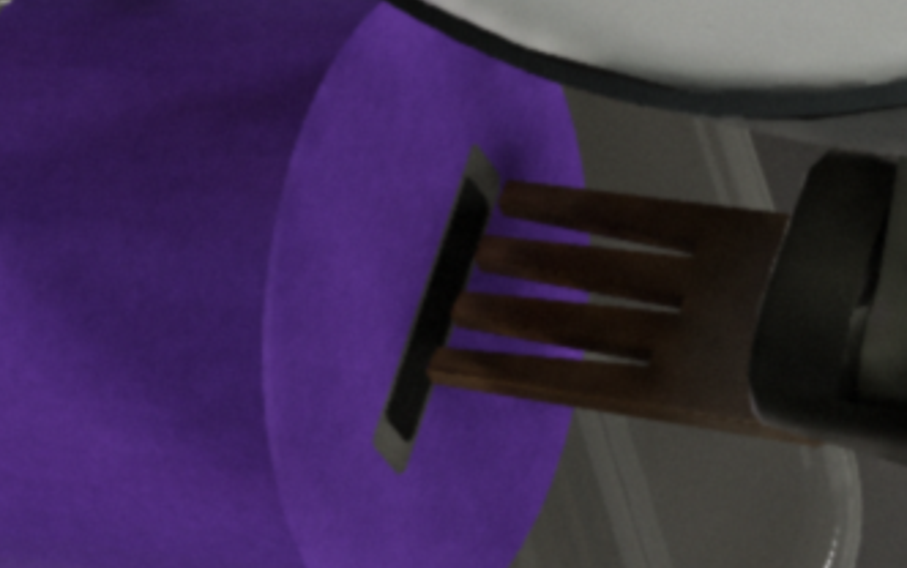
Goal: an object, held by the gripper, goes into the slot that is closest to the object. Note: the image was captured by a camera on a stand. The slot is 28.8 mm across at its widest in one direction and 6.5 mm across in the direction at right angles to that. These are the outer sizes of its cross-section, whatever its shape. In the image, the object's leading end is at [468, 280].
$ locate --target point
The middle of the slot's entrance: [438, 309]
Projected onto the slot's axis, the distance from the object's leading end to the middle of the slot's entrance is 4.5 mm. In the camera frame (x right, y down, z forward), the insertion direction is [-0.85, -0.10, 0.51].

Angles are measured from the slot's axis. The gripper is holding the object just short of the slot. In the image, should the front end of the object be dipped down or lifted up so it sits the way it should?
down

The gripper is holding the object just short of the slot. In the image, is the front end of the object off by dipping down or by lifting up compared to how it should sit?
up

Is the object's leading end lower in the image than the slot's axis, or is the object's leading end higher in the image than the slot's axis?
Higher

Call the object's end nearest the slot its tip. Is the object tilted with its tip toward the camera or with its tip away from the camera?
It's tilted 3° with its tip toward the camera.

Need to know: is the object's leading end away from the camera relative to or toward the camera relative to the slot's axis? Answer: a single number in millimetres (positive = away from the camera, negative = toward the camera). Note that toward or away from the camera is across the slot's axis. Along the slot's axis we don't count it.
-2.5

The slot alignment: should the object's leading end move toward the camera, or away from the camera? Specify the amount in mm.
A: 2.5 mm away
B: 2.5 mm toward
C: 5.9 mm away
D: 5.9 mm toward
A

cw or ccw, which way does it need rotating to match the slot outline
ccw

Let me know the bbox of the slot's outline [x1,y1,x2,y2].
[384, 173, 491, 446]

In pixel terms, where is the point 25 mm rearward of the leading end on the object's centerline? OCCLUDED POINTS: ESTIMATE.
[691, 313]

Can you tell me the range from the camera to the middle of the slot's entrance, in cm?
56.1 cm

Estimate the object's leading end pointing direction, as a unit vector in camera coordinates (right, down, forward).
[-0.88, -0.15, 0.46]

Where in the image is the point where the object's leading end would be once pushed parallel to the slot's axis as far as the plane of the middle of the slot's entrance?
[429, 277]

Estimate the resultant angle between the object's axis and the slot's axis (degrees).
5°
